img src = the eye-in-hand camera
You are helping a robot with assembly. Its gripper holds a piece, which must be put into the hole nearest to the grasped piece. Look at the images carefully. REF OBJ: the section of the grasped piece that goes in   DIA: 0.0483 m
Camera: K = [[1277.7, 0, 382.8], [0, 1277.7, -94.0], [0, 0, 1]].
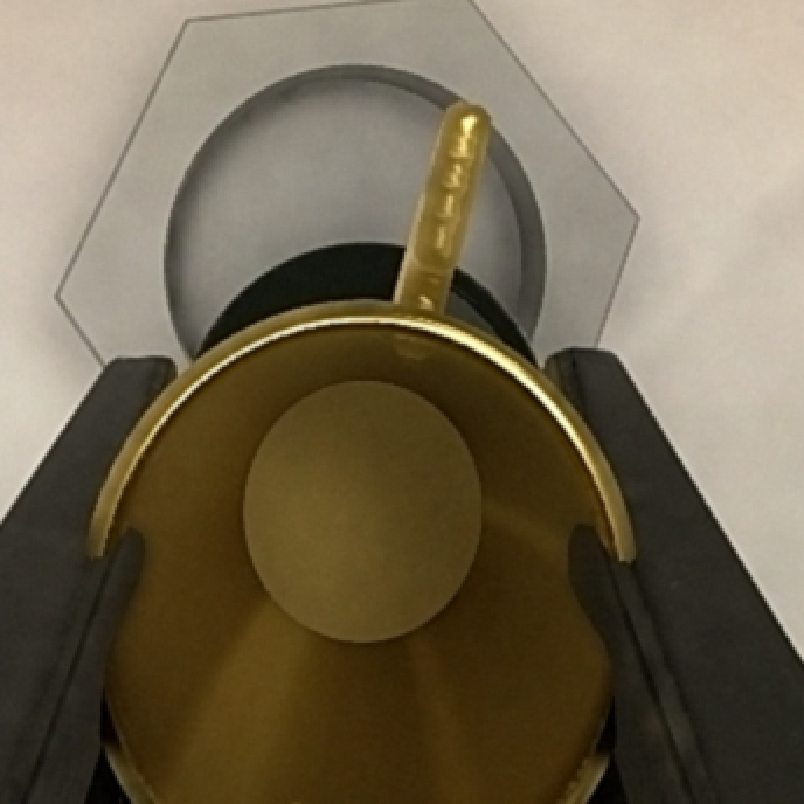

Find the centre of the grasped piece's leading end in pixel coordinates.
(365, 438)

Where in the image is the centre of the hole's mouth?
(358, 255)

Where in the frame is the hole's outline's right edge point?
(546, 256)

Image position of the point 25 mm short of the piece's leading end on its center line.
(364, 459)

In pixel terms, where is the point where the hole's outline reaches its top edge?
(359, 64)

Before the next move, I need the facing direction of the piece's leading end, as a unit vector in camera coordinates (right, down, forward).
[-0.01, 0.30, 0.95]

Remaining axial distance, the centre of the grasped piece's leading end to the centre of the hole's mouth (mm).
Can't tell exactly when looking along the axis: about 3 to 22 mm. A side view would help.

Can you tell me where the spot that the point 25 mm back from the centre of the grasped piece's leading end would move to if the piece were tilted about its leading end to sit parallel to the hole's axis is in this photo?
(392, 466)

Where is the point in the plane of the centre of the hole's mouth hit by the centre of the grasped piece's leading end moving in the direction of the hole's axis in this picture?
(357, 430)

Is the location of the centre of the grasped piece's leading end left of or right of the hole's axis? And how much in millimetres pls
0.0 mm

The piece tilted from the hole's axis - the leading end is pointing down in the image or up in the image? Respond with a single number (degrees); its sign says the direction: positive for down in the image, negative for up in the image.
2

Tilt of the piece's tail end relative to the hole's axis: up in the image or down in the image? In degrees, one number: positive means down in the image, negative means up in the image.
-2

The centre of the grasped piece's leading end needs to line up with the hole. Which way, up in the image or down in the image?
Up

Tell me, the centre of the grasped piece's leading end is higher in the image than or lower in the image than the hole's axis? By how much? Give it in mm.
22.5 mm lower

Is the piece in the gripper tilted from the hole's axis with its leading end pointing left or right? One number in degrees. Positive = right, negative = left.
7

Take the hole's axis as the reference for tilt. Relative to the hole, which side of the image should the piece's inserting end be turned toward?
Left

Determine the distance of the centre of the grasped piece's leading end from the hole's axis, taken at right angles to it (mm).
22.5
